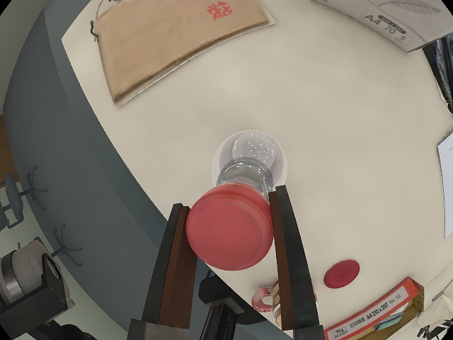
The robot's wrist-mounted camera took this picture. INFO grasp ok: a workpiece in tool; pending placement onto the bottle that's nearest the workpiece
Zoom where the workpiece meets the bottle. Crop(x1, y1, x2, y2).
crop(170, 160, 290, 280)
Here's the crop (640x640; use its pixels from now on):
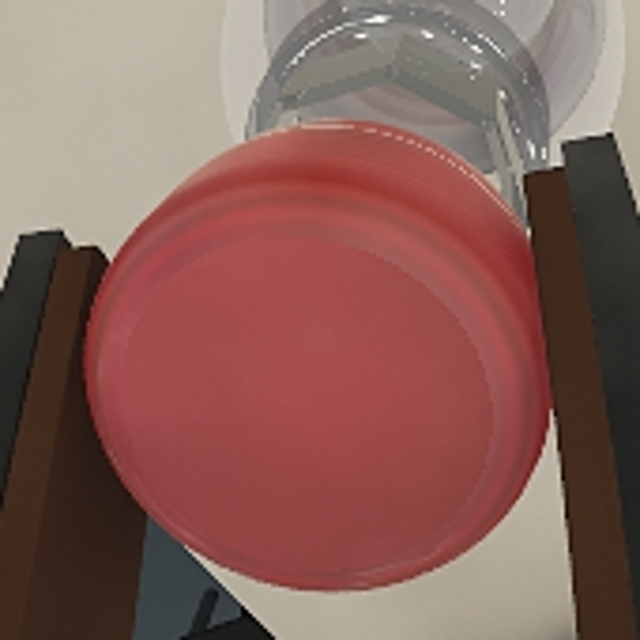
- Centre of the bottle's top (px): (379, 212)
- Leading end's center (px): (344, 313)
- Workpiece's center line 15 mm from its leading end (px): (309, 395)
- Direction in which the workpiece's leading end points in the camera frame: [0.19, -0.12, 0.97]
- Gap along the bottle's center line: 12.5 mm
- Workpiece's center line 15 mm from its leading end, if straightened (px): (313, 413)
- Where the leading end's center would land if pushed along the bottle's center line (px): (363, 252)
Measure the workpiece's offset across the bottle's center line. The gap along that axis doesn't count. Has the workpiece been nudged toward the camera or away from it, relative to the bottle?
Away from it
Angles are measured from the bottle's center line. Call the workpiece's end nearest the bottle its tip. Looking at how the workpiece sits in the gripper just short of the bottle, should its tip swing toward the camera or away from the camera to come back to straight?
Its tip should swing 5° toward the camera.
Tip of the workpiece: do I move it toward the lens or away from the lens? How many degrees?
Toward the lens, 5°
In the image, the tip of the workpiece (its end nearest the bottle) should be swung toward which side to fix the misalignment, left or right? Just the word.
left
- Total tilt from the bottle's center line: 5 deg
